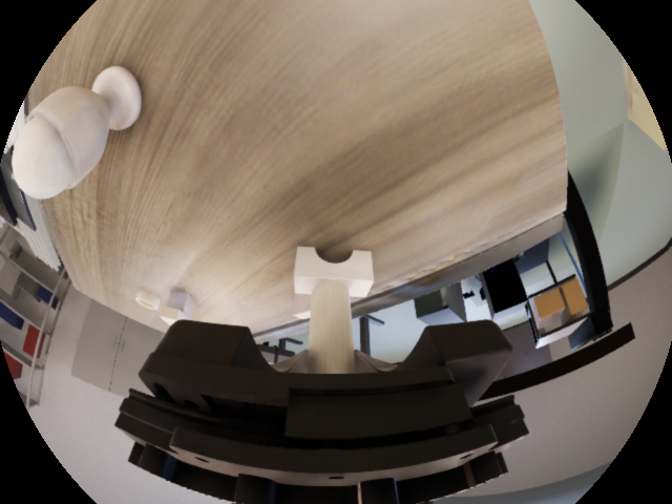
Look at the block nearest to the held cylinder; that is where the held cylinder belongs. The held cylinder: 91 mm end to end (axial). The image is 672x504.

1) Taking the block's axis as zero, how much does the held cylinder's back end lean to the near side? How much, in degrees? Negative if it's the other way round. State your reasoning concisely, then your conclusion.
If it were straight, the held cylinder would be seen about 64° from end-on
It's seen about 48° from end-on
Its back end leans 64 - 48 = 16° to the near side, so its leading end points to the far side
Answer: 16

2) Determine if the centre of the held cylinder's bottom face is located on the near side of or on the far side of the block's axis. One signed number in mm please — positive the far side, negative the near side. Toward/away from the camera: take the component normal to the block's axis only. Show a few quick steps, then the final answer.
Leading end at (330, 293), block at (332, 288)
Gap along the axis ≈ 5.2 mm
Pushed straight on, it lands at (330, 288)
Its miss has a component of 0.0 px to the far side
Scale that way ≈ 0.57 px/mm
Offset = 0.0 / 0.57 = 0.0 mm
Answer: 0.0
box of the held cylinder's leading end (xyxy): [311, 280, 349, 305]
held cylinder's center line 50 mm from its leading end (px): (330, 349)
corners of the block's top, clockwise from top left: (293, 276), (374, 281), (366, 297), (294, 293)
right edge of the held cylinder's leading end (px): (349, 293)
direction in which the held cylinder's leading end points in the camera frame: [-0.02, -0.62, 0.78]
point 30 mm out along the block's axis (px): (331, 323)
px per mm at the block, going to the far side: 0.6
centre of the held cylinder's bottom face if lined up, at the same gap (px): (332, 293)
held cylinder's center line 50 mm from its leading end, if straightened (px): (329, 356)
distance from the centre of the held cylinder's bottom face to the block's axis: 1.6 mm
